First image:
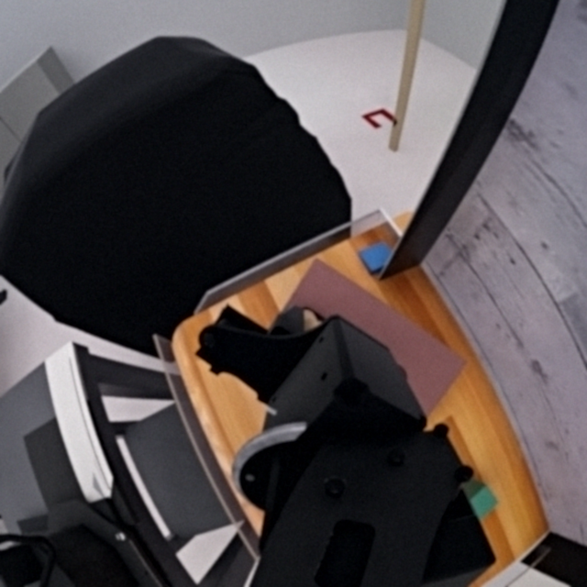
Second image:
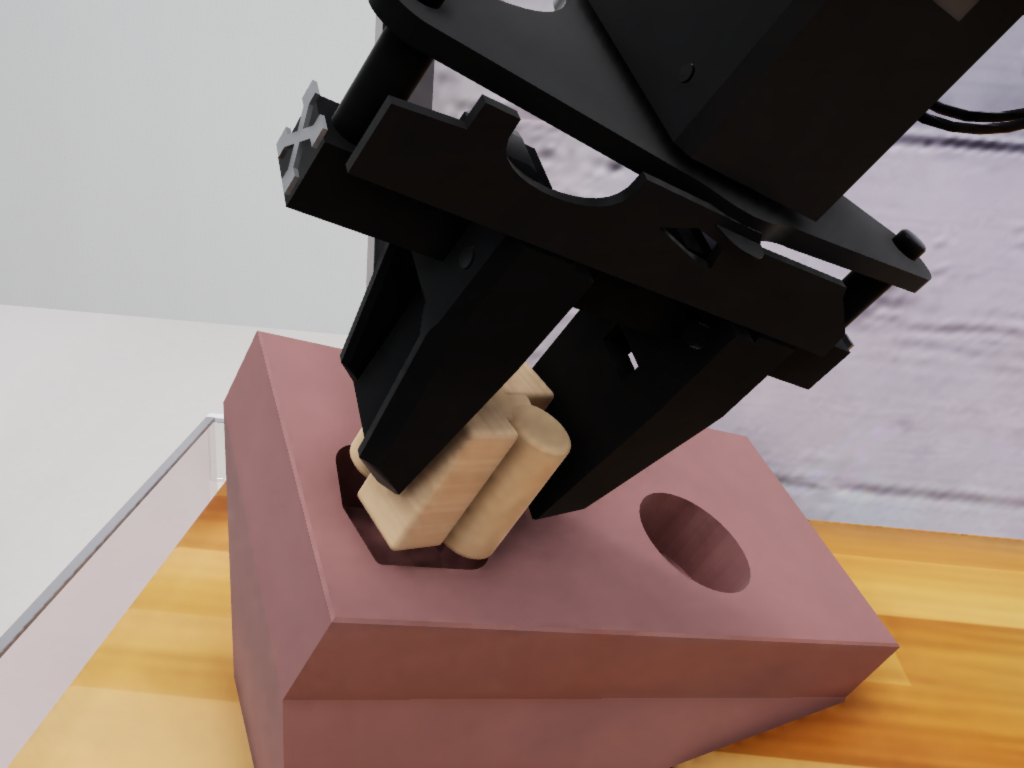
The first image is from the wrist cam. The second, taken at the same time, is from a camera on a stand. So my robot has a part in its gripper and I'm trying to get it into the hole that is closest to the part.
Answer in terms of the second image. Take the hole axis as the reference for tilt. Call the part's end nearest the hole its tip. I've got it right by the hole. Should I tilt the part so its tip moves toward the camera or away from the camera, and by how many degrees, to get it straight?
Tip away from the camera, 2°

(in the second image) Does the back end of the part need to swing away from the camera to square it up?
No

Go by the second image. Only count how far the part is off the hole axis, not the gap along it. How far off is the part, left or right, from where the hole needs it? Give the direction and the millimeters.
1 mm right

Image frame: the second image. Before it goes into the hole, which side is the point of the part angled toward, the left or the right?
It's angled toward the left.

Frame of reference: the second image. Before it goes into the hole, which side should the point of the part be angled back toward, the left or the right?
It should be angled back toward the right.

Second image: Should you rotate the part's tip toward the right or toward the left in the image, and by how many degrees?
Toward the right, 2°
